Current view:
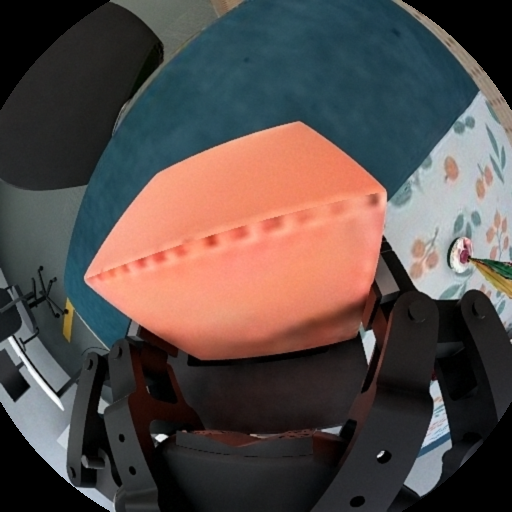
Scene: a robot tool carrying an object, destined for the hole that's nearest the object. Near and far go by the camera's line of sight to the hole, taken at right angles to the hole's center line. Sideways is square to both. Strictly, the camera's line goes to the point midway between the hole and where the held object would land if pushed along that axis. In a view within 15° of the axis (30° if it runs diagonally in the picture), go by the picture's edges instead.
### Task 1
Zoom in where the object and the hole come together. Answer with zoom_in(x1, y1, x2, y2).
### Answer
zoom_in(170, 150, 480, 460)
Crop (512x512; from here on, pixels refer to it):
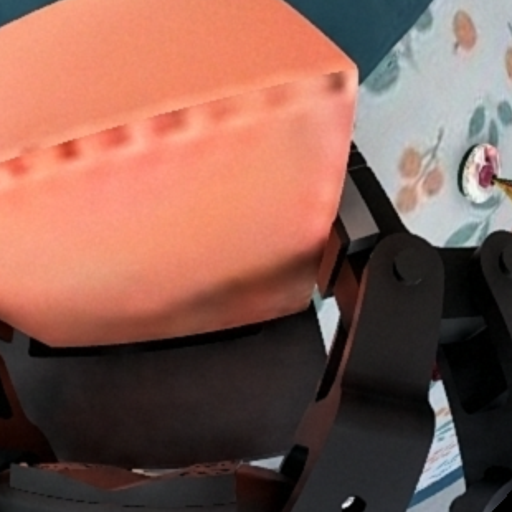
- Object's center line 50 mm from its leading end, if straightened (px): (97, 112)
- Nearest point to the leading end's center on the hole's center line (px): (124, 245)
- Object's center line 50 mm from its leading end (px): (100, 109)
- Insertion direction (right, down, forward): [0.32, 0.64, 0.70]
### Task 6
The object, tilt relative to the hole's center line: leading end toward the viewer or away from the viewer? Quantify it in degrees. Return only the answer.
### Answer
Toward, 0.5°
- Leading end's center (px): (163, 236)
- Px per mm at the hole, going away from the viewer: 2.4
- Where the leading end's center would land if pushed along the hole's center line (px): (169, 245)
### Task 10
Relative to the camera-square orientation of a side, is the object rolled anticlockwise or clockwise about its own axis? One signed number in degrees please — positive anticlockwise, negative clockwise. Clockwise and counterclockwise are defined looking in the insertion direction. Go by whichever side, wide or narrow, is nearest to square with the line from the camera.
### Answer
-18.3
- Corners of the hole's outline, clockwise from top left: (50, 200), (222, 156), (263, 332), (27, 357)
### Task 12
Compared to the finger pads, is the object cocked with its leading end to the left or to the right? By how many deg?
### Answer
Right, 0.1°
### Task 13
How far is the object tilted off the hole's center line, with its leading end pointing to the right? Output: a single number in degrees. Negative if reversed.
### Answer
-1.1
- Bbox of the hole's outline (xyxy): [27, 156, 263, 357]
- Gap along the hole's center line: 6 mm
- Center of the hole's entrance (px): (131, 254)
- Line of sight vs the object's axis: 35.5°
